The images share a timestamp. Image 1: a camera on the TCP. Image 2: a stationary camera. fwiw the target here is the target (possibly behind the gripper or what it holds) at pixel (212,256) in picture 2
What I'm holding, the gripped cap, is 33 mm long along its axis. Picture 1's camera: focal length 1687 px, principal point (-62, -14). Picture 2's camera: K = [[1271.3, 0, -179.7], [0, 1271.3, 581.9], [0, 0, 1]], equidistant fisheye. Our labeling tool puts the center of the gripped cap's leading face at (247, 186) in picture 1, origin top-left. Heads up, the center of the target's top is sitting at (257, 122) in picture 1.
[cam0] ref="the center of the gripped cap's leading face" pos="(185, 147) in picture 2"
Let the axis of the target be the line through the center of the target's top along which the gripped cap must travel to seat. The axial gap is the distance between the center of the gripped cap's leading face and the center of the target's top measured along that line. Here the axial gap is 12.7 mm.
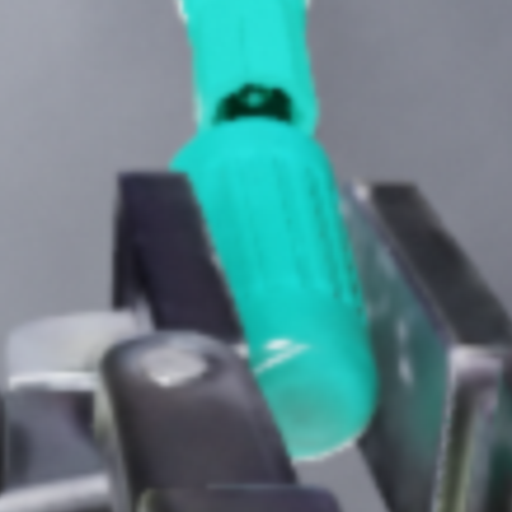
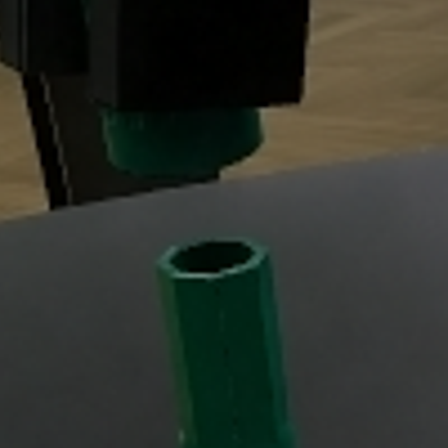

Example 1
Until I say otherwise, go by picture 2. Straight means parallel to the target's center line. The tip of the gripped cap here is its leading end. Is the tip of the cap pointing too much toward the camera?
No
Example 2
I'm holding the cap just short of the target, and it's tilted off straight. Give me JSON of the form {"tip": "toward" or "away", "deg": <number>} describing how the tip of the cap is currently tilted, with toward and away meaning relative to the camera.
{"tip": "away", "deg": 5}
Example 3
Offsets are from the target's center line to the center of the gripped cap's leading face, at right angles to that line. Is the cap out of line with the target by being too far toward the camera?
No
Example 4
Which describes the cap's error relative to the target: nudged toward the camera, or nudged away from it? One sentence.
It's nudged away from the camera.
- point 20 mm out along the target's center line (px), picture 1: (268, 226)
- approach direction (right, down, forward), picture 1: [0.11, -0.45, 0.89]
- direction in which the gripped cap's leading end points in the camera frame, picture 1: [0.03, -0.49, 0.87]
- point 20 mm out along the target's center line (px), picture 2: (183, 85)
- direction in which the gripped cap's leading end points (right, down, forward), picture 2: [0.29, 0.75, 0.59]
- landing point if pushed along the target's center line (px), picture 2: (202, 253)
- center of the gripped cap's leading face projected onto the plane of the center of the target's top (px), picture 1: (241, 122)
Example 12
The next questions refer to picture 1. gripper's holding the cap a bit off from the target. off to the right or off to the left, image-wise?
to the left
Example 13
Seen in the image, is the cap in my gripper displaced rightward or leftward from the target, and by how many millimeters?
Leftward, 1.8 mm
